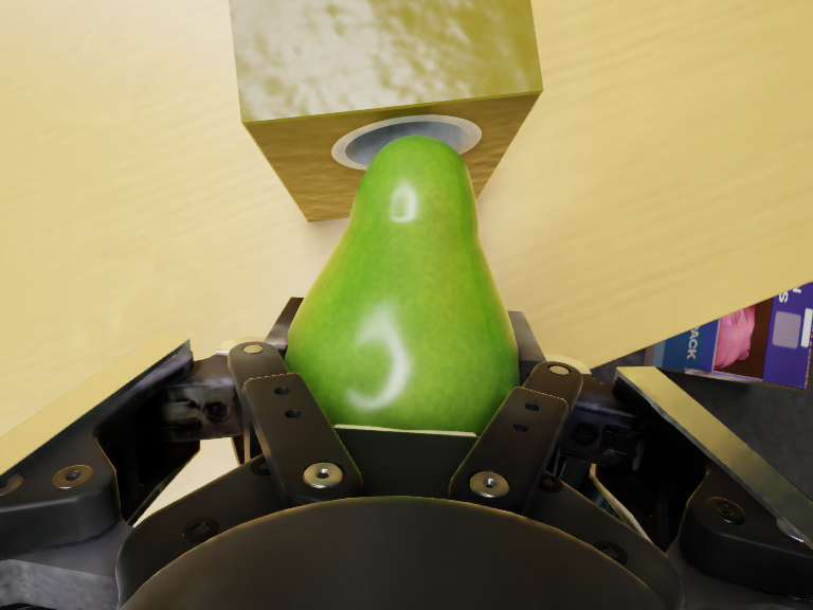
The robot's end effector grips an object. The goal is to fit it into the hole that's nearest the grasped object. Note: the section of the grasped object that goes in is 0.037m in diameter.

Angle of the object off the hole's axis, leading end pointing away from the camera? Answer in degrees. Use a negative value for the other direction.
-2

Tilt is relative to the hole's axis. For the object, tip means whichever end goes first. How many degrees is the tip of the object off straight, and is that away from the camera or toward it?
2°, toward the camera

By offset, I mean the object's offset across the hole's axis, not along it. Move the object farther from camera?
Yes

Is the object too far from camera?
No

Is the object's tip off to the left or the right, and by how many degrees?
The right, 12°

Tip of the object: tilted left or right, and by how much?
Right by 12°

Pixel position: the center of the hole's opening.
[406, 146]

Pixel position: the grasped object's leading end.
[421, 139]

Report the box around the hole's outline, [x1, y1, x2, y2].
[345, 121, 467, 167]

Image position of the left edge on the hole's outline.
[345, 155]

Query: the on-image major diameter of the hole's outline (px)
124 px

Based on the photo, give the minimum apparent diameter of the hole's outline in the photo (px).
43 px

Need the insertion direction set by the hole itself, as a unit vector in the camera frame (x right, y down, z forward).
[-0.12, -0.99, 0.07]

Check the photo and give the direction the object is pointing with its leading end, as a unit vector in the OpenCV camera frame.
[0.09, -1.00, 0.01]

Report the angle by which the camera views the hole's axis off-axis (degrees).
71 degrees

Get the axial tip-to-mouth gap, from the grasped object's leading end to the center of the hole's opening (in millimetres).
4 mm

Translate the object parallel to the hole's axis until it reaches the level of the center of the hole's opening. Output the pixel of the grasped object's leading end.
[419, 125]
